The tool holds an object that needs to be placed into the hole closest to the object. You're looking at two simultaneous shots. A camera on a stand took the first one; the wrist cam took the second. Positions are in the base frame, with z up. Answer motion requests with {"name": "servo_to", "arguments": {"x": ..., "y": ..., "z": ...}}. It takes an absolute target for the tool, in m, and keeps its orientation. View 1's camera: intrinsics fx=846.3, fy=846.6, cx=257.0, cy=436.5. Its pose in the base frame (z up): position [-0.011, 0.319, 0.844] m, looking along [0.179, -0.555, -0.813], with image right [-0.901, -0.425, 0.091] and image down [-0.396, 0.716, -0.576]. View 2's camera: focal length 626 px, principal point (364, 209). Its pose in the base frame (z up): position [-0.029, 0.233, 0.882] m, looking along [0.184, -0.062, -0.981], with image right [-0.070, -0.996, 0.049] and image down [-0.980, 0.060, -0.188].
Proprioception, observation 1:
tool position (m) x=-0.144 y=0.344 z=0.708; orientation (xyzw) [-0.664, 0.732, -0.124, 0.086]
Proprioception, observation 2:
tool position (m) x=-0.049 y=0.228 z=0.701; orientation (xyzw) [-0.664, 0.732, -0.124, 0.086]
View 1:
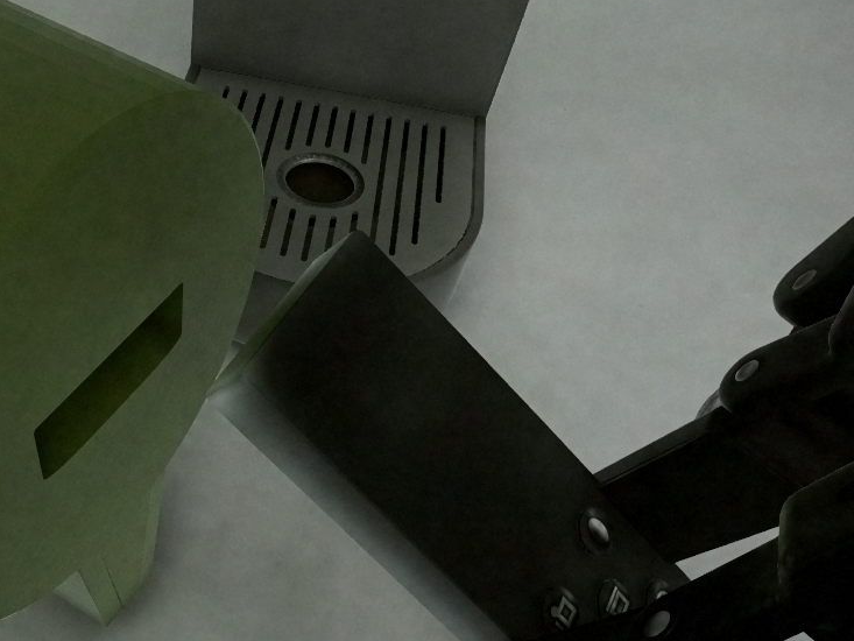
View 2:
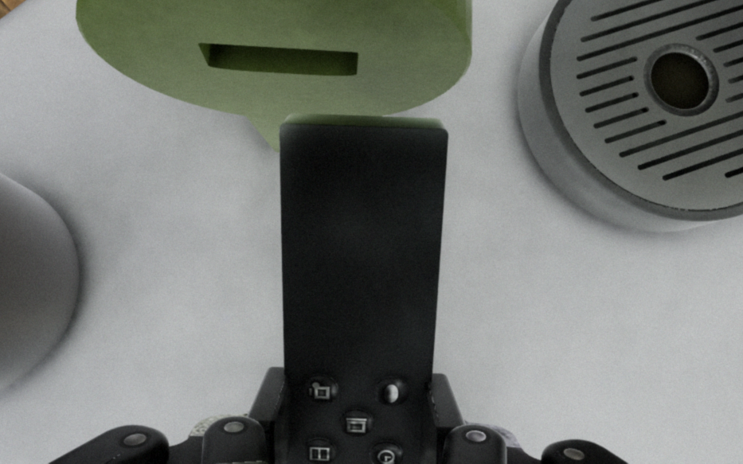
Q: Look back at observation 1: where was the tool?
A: x=-0.144 y=0.344 z=0.708

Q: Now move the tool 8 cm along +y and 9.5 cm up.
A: {"name": "servo_to", "arguments": {"x": -0.049, "y": 0.308, "z": 0.796}}
